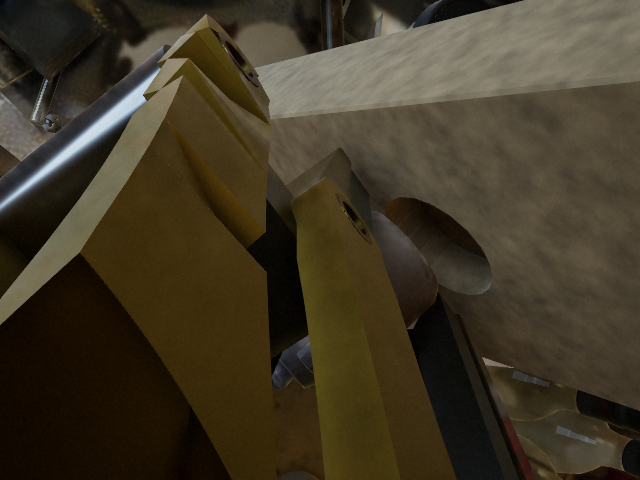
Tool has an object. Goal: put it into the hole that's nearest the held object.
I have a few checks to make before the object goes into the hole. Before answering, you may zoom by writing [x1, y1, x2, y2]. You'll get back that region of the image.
[250, 70, 540, 360]
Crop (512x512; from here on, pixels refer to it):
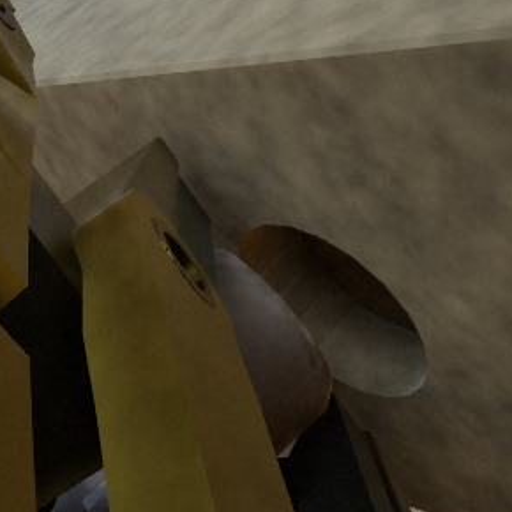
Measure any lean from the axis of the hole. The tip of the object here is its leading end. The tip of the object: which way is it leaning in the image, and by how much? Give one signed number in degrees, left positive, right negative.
-5°
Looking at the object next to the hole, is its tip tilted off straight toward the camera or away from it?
Its tip is tilted off toward the camera.
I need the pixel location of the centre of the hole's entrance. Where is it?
[327, 313]
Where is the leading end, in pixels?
[257, 315]
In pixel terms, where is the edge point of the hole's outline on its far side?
[292, 348]
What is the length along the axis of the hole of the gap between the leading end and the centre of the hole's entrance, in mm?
7.2
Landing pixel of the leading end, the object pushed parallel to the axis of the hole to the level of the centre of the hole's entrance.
[291, 278]
